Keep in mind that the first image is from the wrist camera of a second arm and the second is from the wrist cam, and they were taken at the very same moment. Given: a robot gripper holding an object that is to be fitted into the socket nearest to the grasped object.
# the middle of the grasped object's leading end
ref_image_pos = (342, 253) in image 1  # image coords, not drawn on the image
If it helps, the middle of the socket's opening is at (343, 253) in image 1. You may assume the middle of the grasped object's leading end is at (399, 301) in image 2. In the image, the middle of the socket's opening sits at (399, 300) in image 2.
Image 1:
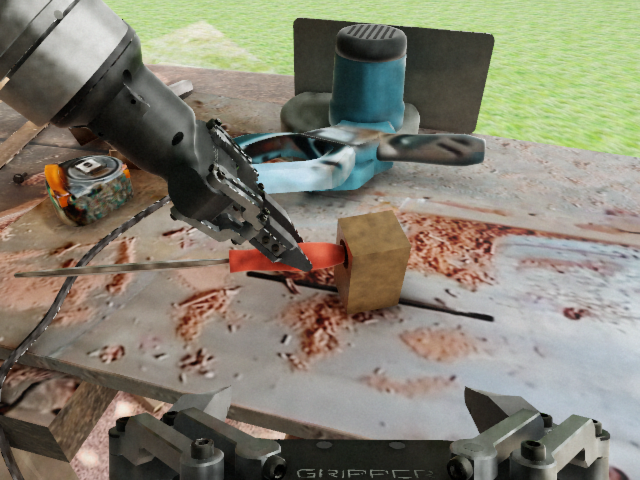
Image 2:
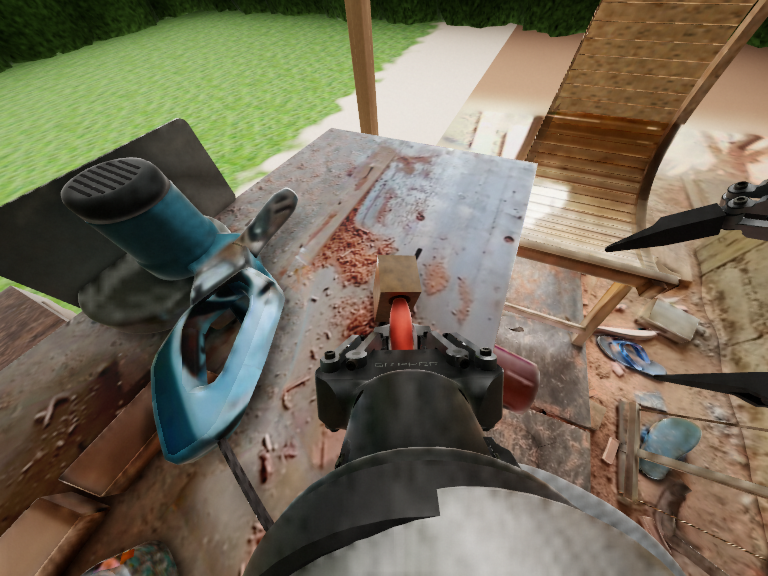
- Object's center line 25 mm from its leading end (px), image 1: (311, 255)
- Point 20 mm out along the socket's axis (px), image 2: (401, 318)
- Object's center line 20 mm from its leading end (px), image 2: (400, 318)
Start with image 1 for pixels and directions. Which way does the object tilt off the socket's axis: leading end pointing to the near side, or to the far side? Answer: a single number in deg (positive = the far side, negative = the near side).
0
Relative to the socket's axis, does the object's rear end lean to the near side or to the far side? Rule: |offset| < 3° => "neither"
neither
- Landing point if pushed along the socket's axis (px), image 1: (344, 253)
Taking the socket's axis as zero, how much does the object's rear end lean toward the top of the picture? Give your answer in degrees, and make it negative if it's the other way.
6
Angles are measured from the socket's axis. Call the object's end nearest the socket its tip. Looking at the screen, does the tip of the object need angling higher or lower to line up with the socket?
Higher
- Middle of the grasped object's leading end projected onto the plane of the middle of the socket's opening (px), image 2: (399, 300)
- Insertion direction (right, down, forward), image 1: [0.97, -0.16, 0.19]
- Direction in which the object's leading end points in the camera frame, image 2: [-0.01, -0.81, 0.58]
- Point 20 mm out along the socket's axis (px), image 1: (319, 258)
